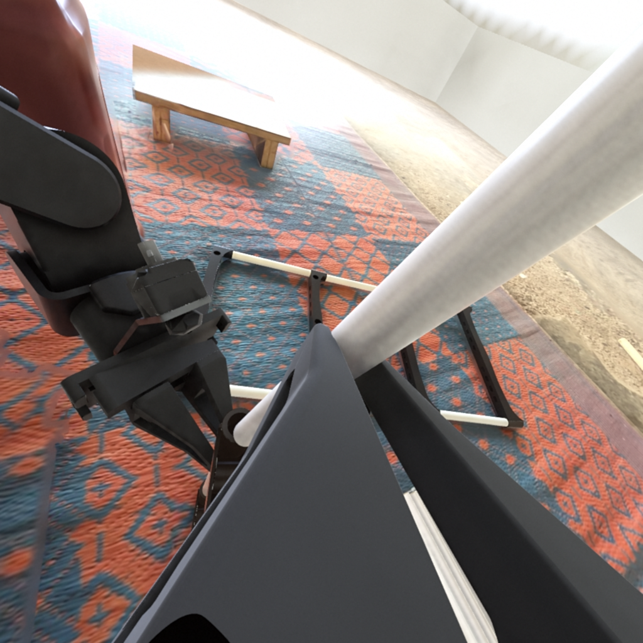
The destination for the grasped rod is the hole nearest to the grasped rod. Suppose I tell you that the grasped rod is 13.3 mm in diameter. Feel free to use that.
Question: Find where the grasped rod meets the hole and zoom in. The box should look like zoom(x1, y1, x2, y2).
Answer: zoom(190, 390, 290, 490)
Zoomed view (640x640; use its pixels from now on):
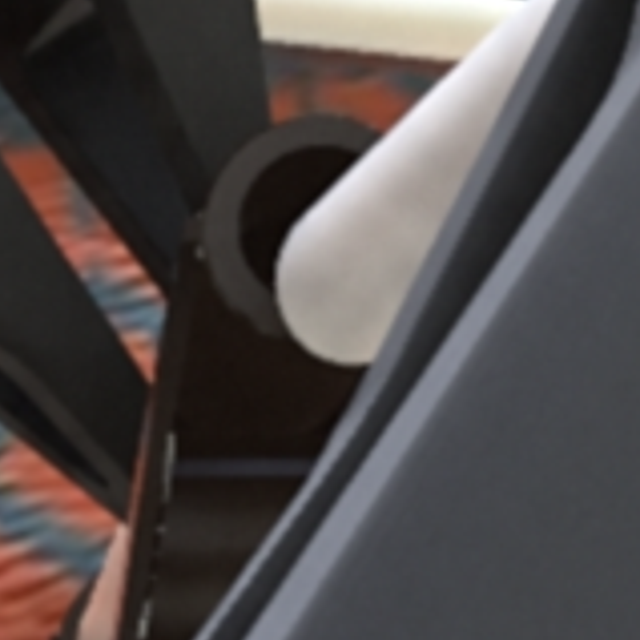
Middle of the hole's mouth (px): (319,222)
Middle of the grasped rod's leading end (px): (359,276)
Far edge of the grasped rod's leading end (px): (397,201)
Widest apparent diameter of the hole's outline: 166 px
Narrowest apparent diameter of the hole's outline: 156 px
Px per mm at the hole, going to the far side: 12.0
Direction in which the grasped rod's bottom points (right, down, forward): [-0.45, 0.49, 0.75]
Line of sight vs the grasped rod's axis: 17.0°
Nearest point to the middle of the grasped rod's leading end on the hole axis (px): (325,210)
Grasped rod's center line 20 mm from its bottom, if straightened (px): (407,187)
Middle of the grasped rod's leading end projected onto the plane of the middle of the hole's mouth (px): (353,288)
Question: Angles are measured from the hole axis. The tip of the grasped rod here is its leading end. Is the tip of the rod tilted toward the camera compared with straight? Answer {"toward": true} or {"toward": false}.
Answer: {"toward": false}
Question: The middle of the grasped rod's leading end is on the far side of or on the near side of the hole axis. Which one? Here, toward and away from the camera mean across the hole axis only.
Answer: Near side
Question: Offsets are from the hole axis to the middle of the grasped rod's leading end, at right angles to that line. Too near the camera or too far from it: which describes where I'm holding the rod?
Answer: Too near the camera.
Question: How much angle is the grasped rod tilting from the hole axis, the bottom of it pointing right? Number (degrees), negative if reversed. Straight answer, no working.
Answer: -7.0
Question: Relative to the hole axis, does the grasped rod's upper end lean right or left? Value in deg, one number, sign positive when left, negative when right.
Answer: -7.0
